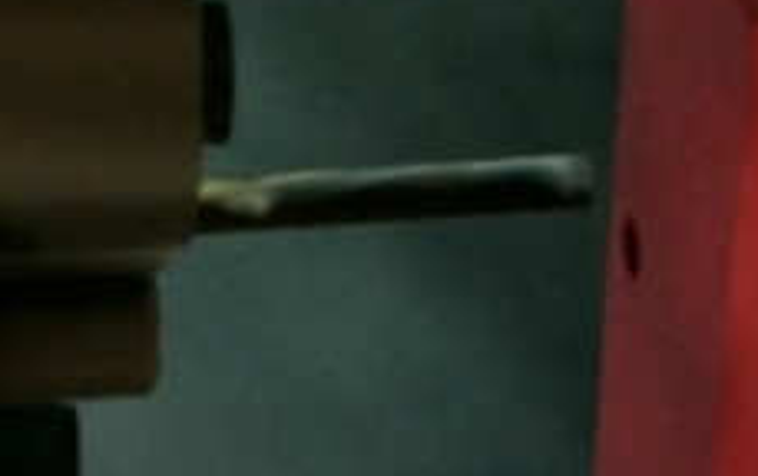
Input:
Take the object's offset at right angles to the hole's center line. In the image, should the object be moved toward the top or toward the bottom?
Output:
Bottom
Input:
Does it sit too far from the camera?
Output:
No.
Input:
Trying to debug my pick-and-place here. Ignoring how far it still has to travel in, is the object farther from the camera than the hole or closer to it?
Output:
Closer
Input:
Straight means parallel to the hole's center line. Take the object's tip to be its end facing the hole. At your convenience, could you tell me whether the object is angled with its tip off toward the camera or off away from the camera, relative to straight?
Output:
Away
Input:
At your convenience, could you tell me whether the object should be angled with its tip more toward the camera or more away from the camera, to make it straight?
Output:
Toward
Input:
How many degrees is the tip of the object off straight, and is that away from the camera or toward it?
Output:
5°, away from the camera
